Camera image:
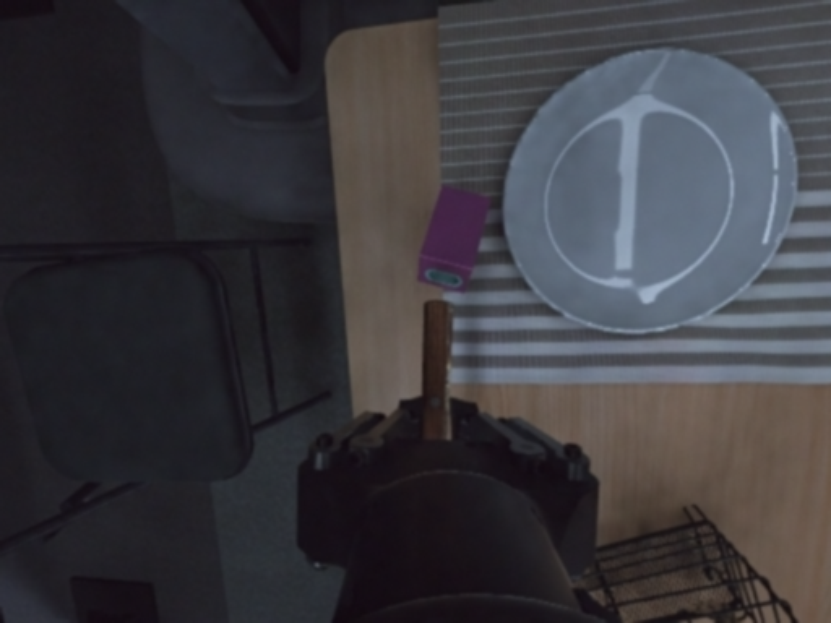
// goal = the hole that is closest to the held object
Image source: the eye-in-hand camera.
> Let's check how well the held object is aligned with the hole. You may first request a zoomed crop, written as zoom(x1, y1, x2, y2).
zoom(340, 250, 510, 420)
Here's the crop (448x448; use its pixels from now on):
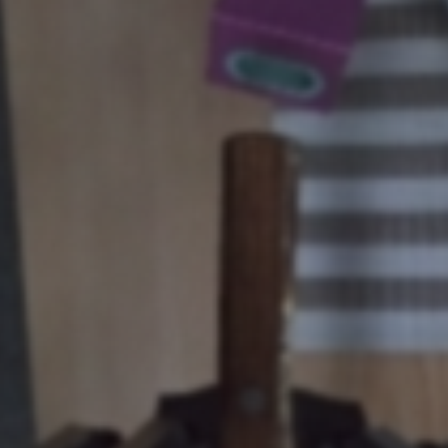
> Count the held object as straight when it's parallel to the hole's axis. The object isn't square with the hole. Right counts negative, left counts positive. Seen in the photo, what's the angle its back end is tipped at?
-13°
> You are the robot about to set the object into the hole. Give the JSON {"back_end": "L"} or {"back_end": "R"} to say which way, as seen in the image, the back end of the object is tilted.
{"back_end": "R"}
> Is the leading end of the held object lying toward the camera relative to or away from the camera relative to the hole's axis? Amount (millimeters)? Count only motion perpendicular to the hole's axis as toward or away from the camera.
Hard to tell from this view: somewhere between 10.0 mm toward and 1.0 mm away. I'd look again from closer, or from another side.
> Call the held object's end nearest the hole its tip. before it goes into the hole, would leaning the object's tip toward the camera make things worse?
yes
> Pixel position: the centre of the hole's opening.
(274, 74)
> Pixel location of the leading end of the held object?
(262, 132)
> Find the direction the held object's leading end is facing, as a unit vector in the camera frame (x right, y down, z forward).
[0.05, -0.99, 0.13]
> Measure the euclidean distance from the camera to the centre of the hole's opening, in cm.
24.6 cm
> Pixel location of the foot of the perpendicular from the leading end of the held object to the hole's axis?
(256, 136)
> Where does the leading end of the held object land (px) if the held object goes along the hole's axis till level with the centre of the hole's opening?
(279, 70)
